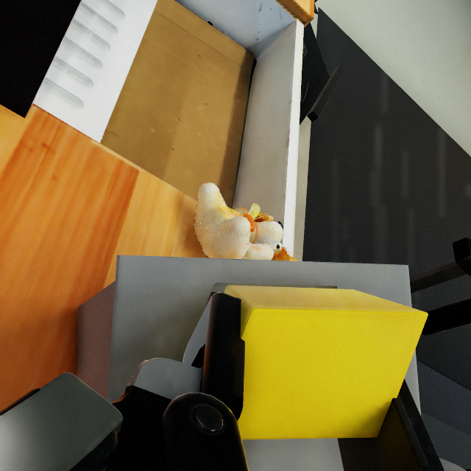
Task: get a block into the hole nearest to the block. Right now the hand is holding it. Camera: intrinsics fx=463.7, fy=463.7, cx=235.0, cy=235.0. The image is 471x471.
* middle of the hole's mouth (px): (262, 329)
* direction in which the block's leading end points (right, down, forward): [-0.15, -0.01, 0.99]
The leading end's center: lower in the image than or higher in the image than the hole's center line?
lower
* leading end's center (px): (274, 332)
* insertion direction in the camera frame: [-0.15, 0.24, 0.96]
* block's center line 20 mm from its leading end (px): (292, 350)
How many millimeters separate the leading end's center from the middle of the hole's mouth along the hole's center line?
Hard to tell from nearly end-on: roughly 0 to 12 mm. A side view would settle it.
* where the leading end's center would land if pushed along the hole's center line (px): (269, 333)
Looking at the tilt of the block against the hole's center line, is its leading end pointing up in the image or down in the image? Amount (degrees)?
up, 14°
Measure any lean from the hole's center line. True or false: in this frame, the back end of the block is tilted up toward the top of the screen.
False
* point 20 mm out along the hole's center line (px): (278, 325)
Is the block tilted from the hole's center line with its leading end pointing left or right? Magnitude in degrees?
0°
